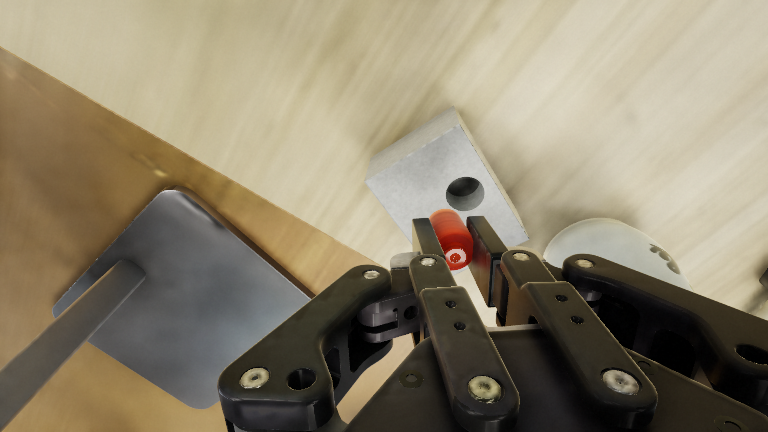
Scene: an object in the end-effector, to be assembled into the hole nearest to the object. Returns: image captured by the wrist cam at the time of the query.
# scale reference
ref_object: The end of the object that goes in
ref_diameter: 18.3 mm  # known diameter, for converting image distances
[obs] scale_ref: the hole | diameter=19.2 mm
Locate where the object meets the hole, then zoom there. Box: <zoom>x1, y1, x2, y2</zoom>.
<zoom>380, 130, 530, 280</zoom>
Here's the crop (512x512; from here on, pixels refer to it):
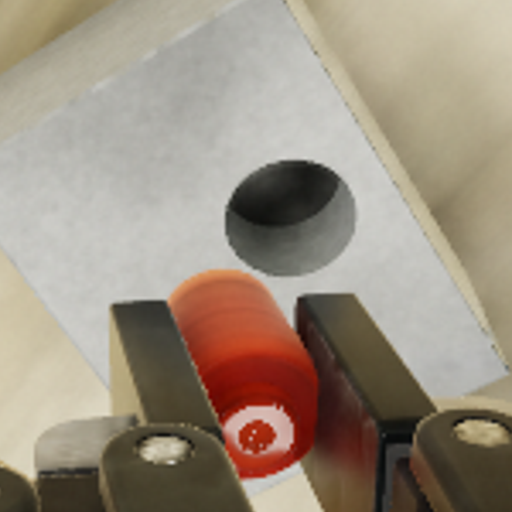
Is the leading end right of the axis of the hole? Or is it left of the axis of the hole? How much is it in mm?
Left, 12.1 mm
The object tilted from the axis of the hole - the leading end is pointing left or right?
Left
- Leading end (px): (218, 319)
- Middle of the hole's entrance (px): (290, 219)
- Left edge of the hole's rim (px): (224, 231)
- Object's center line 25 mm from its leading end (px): (251, 422)
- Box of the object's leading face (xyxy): [159, 266, 277, 369]
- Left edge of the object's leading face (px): (159, 331)
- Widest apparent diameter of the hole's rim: 134 px
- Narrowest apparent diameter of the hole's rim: 116 px
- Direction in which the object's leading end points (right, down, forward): [-0.03, -0.47, 0.88]
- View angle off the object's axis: 31 deg
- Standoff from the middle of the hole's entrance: 23.8 mm
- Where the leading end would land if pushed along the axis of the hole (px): (209, 238)
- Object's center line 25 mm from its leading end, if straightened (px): (230, 425)
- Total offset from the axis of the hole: 12.1 mm
